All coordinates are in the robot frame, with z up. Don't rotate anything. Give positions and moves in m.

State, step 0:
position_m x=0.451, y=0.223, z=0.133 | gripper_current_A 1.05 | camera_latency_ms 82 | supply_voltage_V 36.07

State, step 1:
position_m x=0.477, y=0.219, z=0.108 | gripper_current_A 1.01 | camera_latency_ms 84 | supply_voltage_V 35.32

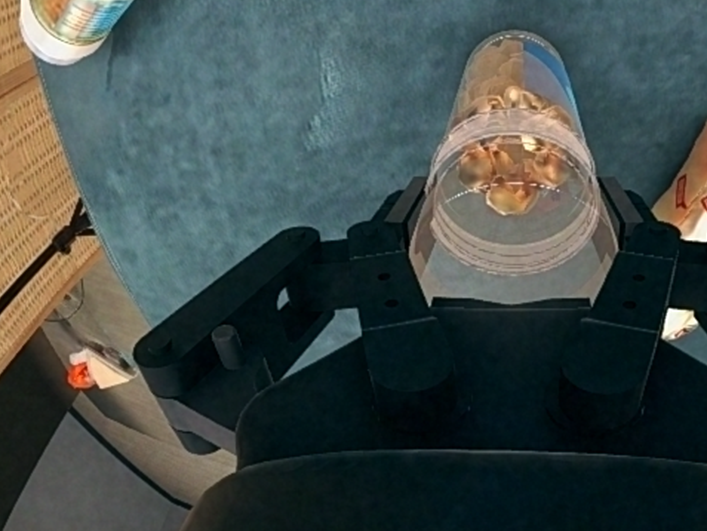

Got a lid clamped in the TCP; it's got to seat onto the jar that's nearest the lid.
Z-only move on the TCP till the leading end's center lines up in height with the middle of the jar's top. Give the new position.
x=0.477, y=0.219, z=0.095

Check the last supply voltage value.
35.32 V

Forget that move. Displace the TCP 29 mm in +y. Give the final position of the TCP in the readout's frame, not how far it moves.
x=0.477, y=0.248, z=0.108
